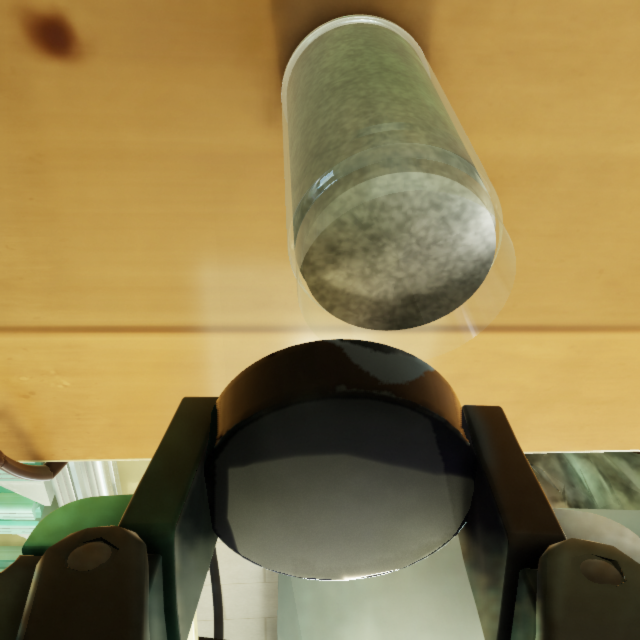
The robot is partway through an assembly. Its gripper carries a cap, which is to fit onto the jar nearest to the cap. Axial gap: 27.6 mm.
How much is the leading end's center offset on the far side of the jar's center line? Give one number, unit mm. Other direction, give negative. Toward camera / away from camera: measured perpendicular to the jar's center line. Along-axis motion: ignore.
16
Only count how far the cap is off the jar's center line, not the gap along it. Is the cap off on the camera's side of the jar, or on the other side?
the other side
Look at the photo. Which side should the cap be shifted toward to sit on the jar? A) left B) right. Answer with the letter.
B
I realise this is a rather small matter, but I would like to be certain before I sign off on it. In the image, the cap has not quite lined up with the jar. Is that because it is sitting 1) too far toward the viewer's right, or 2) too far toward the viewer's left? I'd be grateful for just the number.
2
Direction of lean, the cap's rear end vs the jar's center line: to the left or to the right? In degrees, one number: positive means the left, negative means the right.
1
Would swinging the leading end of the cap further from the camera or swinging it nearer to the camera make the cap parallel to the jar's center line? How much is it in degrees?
Nearer, 7°
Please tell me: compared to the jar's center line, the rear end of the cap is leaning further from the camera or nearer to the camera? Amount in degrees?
Nearer, 7°
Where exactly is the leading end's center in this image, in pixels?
[336, 440]
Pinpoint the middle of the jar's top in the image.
[399, 259]
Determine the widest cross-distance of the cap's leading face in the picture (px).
256 px
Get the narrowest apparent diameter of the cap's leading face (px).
184 px
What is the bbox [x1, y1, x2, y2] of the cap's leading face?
[208, 337, 464, 522]
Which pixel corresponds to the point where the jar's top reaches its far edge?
[406, 329]
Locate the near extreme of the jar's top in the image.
[389, 172]
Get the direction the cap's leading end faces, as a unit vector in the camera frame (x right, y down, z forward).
[-0.03, -0.57, 0.82]
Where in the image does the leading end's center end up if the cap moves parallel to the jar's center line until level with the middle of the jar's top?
[325, 333]
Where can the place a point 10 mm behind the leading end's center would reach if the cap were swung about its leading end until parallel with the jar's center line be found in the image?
[341, 490]
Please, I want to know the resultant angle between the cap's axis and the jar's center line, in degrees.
7°
